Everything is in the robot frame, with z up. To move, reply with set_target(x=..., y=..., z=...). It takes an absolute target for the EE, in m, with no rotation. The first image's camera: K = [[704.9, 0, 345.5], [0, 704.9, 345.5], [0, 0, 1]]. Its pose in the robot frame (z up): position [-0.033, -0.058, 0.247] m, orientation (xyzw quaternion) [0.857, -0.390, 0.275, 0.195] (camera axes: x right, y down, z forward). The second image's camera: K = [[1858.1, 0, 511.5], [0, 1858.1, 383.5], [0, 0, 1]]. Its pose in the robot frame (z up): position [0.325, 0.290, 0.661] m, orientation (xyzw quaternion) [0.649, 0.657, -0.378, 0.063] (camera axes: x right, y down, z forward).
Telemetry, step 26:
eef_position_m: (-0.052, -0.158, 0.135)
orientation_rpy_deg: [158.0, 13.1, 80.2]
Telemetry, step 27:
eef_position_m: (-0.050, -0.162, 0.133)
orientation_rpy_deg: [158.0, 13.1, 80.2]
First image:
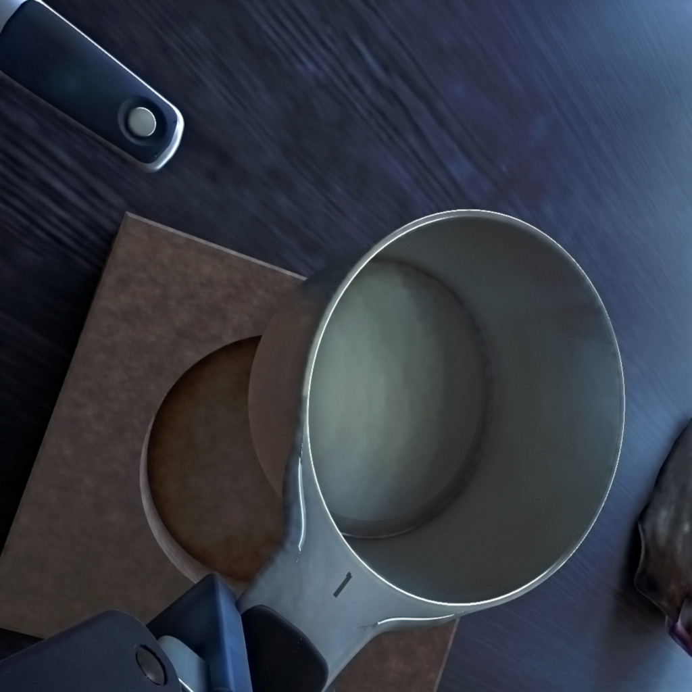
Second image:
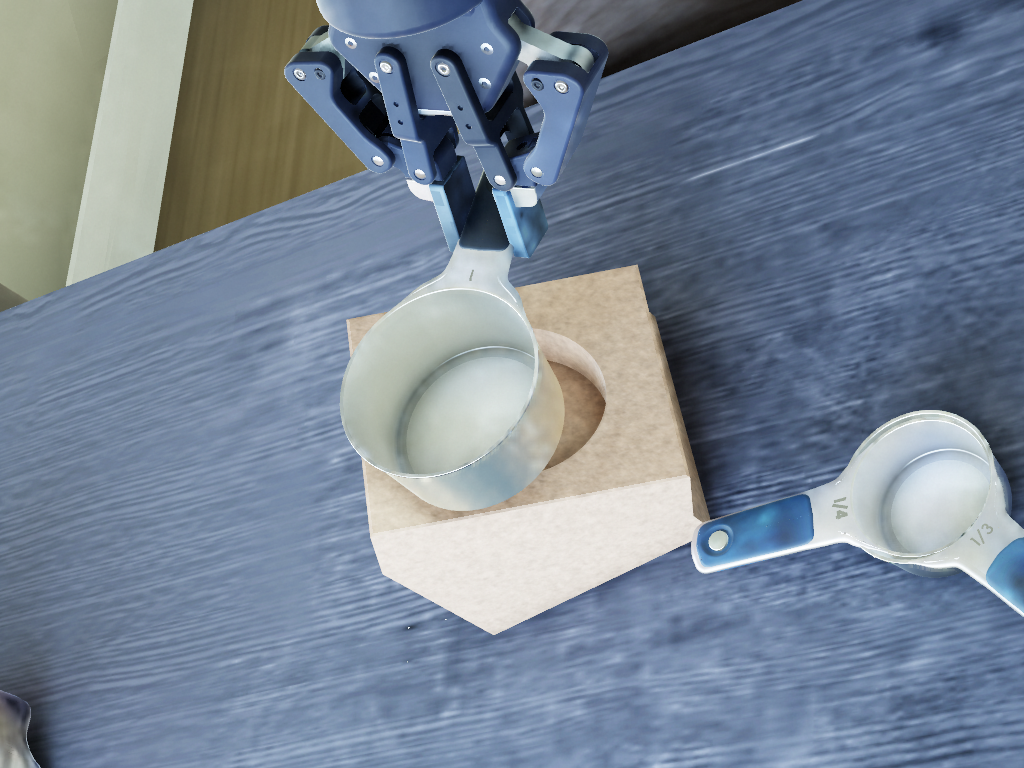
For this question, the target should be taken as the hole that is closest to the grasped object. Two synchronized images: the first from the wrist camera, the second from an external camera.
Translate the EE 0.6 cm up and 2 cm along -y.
set_target(x=-0.050, y=-0.182, z=0.139)
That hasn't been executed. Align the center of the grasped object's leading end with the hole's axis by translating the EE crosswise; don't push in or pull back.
set_target(x=-0.083, y=-0.160, z=0.124)
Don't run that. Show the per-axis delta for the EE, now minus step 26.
(0.002, -0.004, -0.002)
